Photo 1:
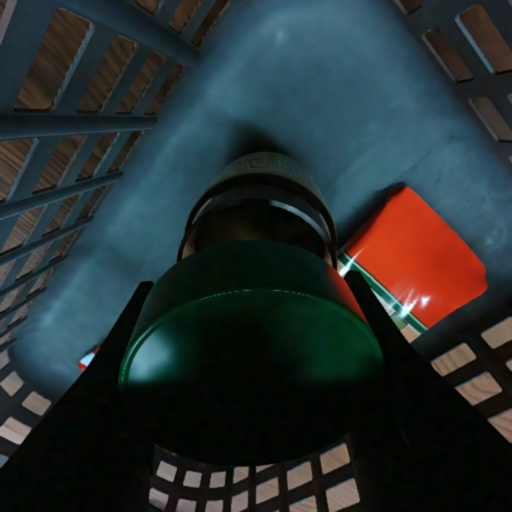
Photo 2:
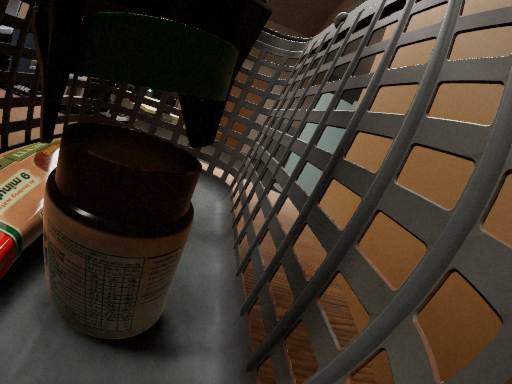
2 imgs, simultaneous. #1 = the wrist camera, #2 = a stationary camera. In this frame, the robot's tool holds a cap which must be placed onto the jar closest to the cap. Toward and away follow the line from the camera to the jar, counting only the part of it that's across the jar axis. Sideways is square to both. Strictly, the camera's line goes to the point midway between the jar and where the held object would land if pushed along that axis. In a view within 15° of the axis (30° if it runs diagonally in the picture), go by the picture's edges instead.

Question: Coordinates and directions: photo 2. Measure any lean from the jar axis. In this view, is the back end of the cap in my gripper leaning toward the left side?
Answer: Yes
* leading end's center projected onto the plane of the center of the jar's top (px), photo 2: [128, 138]
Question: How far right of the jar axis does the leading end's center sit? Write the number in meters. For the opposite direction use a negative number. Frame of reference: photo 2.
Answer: -0.003
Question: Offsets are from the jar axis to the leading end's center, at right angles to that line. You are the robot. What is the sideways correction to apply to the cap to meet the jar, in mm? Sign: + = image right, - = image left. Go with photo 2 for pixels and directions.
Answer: +3 mm
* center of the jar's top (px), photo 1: [255, 276]
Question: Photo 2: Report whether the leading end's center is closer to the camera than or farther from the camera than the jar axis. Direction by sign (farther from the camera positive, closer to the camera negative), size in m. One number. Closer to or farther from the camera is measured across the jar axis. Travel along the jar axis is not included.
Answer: 0.006
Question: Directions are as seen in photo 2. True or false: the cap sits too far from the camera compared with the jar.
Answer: True
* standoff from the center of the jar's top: 0.024 m
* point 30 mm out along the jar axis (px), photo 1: [247, 332]
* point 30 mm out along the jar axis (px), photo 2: [159, 71]
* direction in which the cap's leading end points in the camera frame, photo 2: [-0.30, 0.89, 0.35]
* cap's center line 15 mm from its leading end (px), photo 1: [253, 376]
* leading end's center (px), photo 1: [250, 336]
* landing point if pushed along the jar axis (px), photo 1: [256, 291]
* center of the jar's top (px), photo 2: [134, 143]
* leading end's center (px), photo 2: [147, 82]
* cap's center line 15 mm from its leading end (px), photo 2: [157, 47]
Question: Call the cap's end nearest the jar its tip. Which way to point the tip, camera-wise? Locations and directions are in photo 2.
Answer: Toward the camera.
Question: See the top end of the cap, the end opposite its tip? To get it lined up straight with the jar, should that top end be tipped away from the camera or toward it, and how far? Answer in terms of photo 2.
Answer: Away from the camera, 2.8 degrees.
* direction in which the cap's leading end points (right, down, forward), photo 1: [-0.06, -0.47, 0.88]
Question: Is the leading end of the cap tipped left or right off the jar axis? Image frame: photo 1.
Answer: left
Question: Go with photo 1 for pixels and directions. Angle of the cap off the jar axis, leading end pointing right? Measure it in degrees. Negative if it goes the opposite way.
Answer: -7.8
